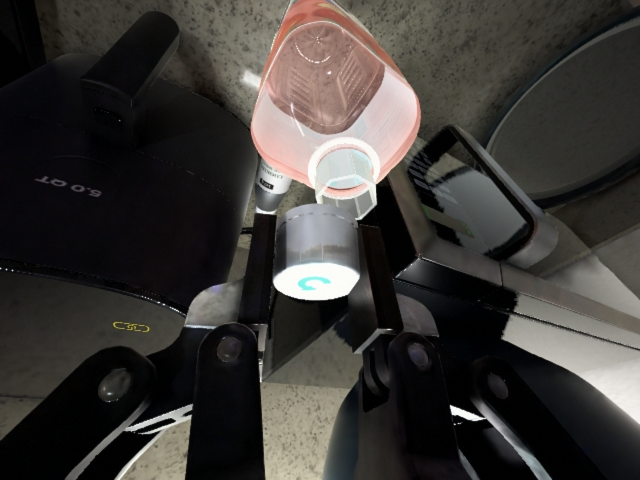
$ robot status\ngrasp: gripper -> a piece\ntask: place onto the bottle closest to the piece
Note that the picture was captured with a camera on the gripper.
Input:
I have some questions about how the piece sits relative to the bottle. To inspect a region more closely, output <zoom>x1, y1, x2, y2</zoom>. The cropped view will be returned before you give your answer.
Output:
<zoom>190, 120, 390, 320</zoom>
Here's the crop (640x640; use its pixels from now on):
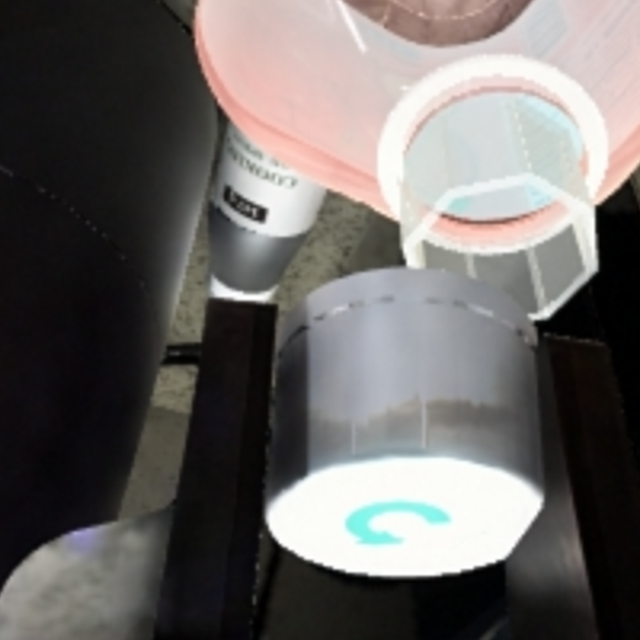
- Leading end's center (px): (408, 351)
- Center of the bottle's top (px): (501, 257)
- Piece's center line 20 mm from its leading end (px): (409, 502)
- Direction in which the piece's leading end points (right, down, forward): [-0.01, -0.83, 0.56]
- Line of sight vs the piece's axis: 53.4°
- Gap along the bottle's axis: 1.1 cm
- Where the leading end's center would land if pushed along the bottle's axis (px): (404, 290)

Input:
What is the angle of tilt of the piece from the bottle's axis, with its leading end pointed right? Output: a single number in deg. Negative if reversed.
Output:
+3.0

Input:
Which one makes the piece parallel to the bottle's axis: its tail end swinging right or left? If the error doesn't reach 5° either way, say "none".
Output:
none

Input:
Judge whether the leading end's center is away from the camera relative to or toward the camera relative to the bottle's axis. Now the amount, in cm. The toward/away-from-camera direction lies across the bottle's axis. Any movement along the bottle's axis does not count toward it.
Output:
Away, 0.3 cm

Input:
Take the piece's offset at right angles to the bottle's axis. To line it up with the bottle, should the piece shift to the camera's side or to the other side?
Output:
the camera's side

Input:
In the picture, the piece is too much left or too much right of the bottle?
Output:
Too much left

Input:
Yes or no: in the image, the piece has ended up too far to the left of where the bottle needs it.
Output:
Yes

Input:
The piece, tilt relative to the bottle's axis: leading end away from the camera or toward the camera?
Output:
Toward
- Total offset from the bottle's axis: 1.3 cm
